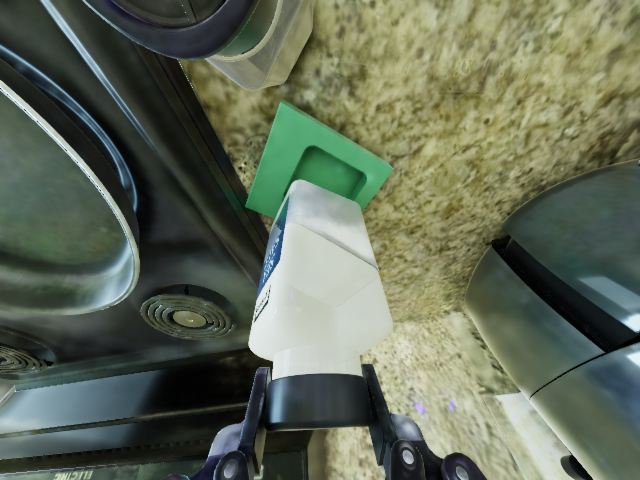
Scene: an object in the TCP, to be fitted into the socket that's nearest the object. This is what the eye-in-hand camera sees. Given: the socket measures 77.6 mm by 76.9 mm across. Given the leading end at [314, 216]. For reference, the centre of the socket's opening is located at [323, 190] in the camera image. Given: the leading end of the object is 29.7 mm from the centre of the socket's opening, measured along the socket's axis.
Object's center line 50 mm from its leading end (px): [315, 252]
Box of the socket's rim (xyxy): [279, 141, 370, 227]
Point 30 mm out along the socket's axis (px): [324, 203]
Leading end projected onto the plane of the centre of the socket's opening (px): [313, 203]
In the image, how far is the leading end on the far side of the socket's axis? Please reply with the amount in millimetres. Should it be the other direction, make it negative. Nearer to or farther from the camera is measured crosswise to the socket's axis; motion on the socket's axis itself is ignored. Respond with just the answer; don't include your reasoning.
15.6
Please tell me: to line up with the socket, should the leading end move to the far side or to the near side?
Near side
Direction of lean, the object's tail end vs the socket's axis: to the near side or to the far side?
Far side
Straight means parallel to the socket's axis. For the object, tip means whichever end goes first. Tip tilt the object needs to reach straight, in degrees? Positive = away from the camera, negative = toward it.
+8°
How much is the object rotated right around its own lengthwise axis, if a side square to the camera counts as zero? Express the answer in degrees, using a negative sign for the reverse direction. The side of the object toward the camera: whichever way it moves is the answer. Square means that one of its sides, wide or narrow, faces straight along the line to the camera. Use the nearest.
27
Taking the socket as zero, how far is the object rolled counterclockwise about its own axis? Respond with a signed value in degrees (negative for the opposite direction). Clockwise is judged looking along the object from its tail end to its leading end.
1
